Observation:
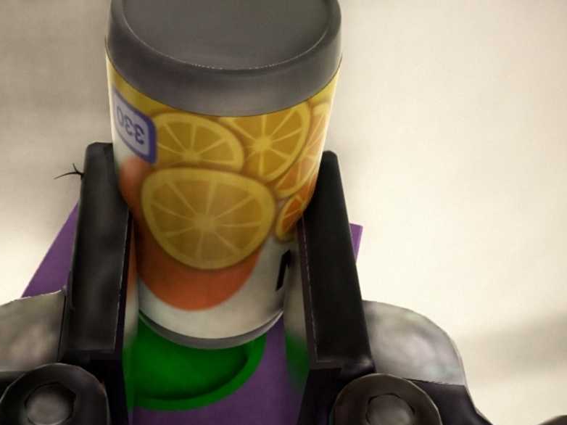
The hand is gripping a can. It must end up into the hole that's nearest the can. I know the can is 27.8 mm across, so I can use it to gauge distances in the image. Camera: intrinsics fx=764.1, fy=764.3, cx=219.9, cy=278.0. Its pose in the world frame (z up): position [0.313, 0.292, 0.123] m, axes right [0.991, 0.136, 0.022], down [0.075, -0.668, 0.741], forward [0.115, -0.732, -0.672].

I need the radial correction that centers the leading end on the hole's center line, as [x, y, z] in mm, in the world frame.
[-6.0, -0.4, 3.5]
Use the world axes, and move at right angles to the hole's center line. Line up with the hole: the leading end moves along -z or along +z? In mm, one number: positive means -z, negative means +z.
-3
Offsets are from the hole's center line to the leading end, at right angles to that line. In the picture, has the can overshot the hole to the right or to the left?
It has overshot to the right.
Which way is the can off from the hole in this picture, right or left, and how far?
Right, 6 mm
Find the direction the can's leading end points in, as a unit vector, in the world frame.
[0.08, -0.99, -0.07]
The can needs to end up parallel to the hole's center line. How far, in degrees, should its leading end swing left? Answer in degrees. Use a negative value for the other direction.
1.2
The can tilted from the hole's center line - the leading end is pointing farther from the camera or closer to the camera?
Farther
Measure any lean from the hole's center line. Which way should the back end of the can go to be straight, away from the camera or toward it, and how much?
Away from the camera, 4.1 degrees.
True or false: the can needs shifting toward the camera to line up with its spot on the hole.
True
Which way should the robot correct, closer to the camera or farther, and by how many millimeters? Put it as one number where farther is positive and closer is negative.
-4 mm
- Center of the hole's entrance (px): (170, 328)
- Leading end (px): (208, 281)
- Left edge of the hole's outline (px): (85, 322)
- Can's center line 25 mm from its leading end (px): (216, 170)
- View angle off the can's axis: 38.1°
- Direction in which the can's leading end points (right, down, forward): [-0.05, 0.62, 0.78]
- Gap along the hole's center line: 8 mm
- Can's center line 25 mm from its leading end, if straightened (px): (220, 162)
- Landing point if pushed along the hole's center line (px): (205, 313)
